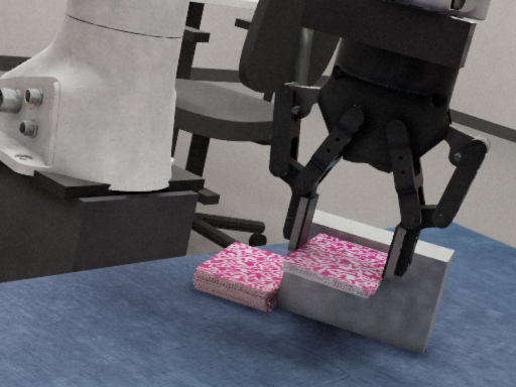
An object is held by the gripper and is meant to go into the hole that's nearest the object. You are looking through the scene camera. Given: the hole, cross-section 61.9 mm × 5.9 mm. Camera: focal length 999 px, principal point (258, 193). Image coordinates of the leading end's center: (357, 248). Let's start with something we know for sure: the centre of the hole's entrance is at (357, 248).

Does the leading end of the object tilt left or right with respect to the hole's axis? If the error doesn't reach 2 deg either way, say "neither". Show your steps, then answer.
Leading end at (357, 248)
50 mm back along its center line: (340, 265)
If it were straight, that would be at (339, 265)
The difference has a component of 0.8 px right
At about 1.52 px/mm, that's 0.8 / 1.52 = 0.5 mm
Its tail end leans asin(0.5 / 50) = 1° that way, so its leading end points left
So: neither

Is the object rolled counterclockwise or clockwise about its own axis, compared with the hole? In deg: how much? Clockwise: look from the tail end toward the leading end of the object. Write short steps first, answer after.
Across its leading end, its midline runs from (319, 235) to (395, 260)
Matched to the hole, that would run from (319, 236) to (396, 259)
So it's rolled about 1° clockwise
So: 1 deg clockwise
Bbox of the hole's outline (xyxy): [314, 232, 400, 263]
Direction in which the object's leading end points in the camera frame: [0.31, -0.17, 0.93]
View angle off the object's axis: 18 deg
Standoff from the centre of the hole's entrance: 0.7 mm
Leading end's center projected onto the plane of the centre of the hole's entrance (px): (357, 247)
